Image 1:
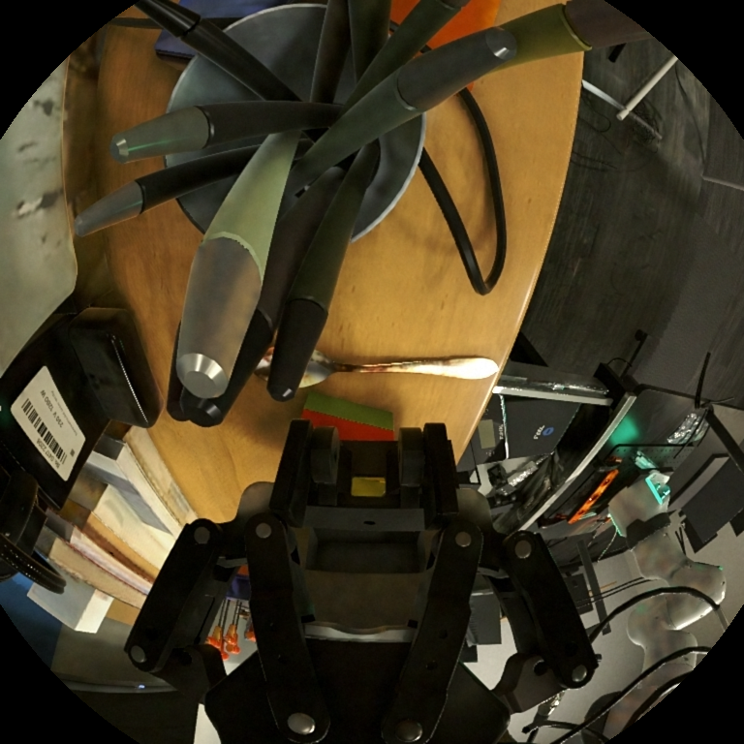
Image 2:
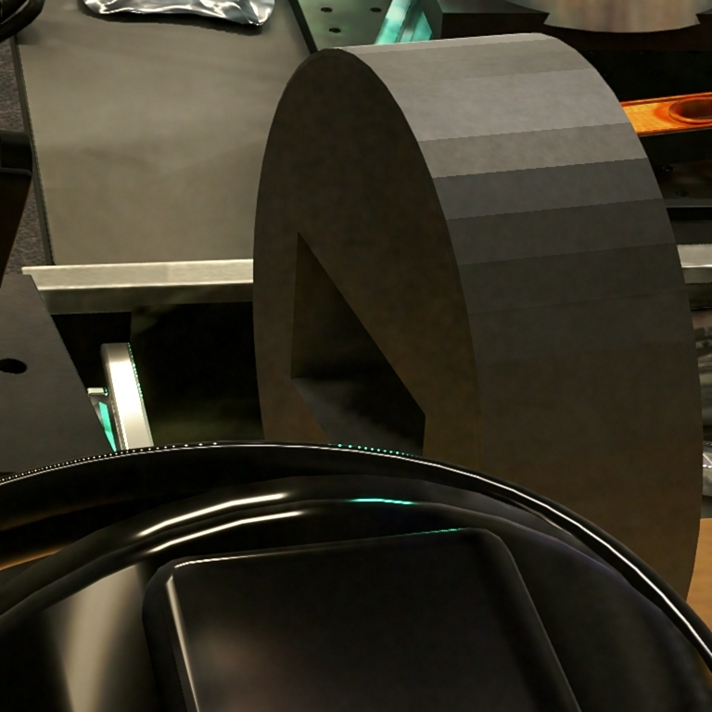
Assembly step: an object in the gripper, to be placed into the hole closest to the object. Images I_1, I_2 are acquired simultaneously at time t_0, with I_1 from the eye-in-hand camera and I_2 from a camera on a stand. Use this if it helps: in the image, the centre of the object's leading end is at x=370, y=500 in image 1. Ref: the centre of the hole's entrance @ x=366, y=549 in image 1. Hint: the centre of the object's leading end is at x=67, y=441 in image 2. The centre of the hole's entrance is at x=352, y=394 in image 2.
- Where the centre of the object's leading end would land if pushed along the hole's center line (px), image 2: x=346, y=406
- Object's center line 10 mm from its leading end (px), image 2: x=17, y=442

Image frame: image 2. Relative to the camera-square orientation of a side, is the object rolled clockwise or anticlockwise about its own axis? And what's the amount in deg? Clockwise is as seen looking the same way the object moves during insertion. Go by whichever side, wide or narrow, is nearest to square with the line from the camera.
Clockwise, 31 deg

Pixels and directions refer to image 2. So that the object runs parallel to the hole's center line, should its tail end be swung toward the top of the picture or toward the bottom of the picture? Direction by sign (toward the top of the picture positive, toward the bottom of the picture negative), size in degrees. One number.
-5

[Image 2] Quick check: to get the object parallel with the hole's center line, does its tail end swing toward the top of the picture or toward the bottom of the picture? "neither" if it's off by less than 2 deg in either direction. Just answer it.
Down
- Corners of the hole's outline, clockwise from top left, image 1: x=311, y=523, x=422, y=525, x=427, y=572, x=304, y=570
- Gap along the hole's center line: 58.1 mm
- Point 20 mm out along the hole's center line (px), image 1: x=365, y=537

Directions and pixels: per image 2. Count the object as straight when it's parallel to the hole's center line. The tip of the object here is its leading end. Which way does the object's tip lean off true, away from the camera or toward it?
Away

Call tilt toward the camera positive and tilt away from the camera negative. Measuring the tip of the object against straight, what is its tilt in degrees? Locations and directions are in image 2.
-4°
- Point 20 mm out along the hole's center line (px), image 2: x=258, y=405
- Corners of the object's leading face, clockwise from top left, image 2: x=31, y=273, x=130, y=466, x=106, y=624, x=12, y=419
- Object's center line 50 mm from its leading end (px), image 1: x=367, y=447
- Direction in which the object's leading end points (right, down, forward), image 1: [0.02, 0.75, 0.67]

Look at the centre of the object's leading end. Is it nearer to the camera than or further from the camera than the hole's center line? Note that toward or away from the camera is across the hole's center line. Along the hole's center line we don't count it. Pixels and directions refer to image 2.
Further

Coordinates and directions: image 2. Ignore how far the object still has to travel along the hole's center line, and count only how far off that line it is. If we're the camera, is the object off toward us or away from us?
away from us
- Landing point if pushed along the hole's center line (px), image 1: x=371, y=542

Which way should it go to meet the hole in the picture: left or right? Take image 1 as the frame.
Left

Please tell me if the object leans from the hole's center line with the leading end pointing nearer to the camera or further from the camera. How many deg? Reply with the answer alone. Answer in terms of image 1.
Further, 7 deg

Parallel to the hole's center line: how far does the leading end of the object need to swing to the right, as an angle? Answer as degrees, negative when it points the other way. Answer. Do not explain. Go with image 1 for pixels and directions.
-1
